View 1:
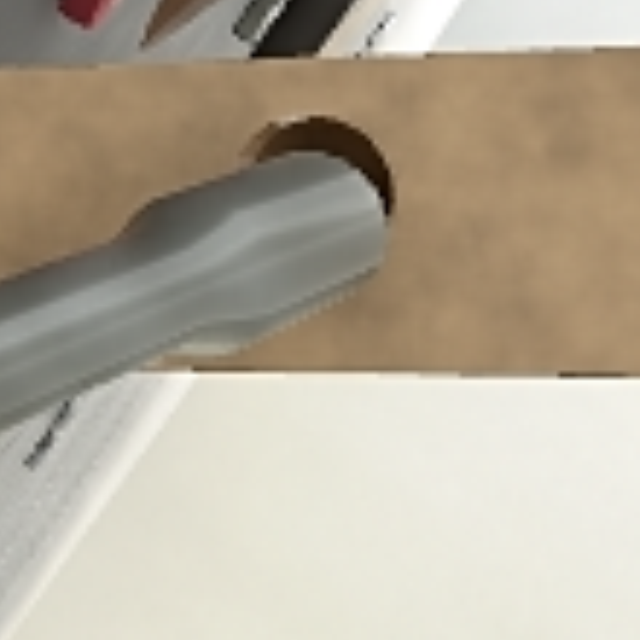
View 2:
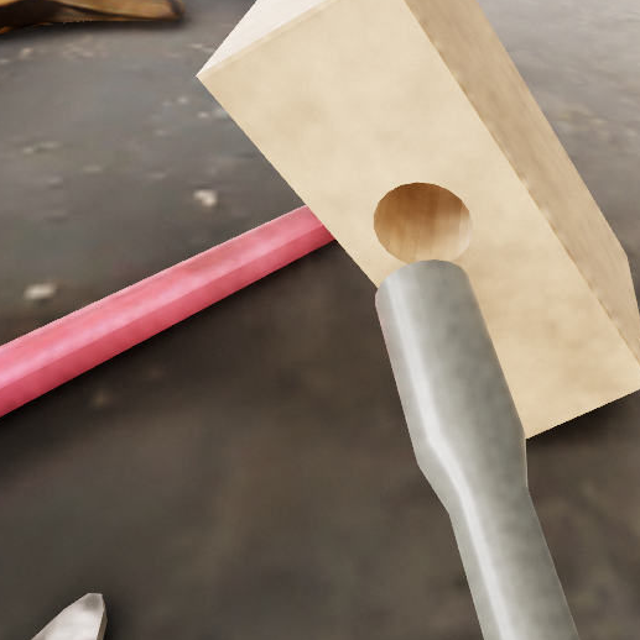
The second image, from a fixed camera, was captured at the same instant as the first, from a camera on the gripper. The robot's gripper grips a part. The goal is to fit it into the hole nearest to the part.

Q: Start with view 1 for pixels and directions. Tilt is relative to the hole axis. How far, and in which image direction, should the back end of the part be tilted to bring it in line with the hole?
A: 20° to the right
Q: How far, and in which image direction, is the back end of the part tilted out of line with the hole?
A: 20° to the left
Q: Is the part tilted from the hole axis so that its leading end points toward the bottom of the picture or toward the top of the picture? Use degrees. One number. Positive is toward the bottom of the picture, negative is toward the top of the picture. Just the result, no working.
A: -7
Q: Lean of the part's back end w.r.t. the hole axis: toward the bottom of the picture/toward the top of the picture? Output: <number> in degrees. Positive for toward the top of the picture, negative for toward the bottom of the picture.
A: -7
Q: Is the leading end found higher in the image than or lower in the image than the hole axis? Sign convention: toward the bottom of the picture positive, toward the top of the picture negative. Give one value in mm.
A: 2.6
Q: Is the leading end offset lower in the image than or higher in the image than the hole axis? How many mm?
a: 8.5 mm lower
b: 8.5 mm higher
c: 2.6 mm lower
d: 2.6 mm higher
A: c
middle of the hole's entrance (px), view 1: (311, 191)
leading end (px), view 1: (314, 224)
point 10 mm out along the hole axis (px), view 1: (309, 193)
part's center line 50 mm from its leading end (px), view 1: (74, 323)
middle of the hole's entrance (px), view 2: (423, 226)
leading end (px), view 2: (423, 293)
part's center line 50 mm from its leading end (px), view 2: (521, 605)
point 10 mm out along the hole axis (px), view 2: (418, 257)
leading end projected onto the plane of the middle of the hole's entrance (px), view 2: (434, 216)
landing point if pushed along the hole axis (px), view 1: (320, 216)
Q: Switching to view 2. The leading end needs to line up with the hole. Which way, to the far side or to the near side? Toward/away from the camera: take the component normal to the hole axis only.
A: far side
